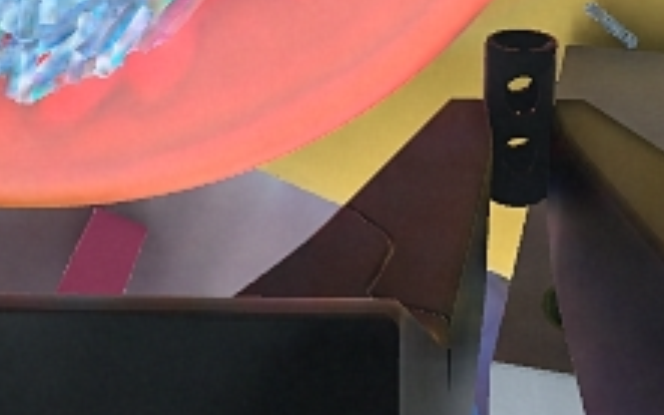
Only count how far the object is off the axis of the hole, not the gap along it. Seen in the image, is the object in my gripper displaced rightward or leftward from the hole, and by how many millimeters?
Leftward, 9.1 mm
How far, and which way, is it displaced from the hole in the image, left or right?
9.1 mm left
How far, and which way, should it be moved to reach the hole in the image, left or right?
9.1 mm right
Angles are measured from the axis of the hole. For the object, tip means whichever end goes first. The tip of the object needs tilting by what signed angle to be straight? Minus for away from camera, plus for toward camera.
-9°
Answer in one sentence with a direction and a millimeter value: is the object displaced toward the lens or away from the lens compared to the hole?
It is displaced 4.6 mm toward the lens.
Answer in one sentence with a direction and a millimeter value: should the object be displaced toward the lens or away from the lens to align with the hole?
It should be displaced 4.6 mm away from the lens.
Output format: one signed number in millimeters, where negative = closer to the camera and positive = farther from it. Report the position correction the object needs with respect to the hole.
4.6
